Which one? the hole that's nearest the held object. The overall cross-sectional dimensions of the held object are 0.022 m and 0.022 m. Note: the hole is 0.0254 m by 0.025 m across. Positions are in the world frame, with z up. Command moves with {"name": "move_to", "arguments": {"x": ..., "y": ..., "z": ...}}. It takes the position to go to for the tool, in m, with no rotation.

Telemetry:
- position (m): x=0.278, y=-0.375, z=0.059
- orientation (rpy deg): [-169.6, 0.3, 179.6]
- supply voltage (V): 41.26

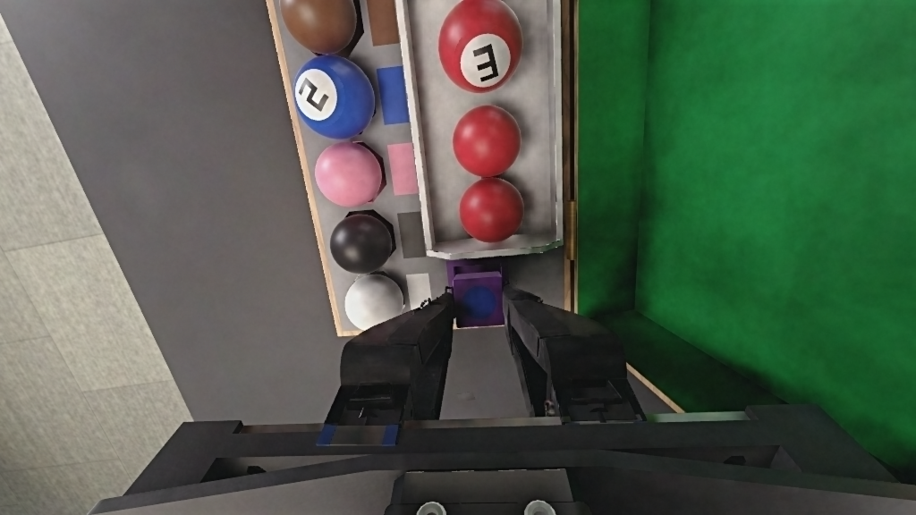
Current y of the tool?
-0.375 m
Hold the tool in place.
{"name": "move_to", "arguments": {"x": 0.278, "y": -0.375, "z": 0.059}}
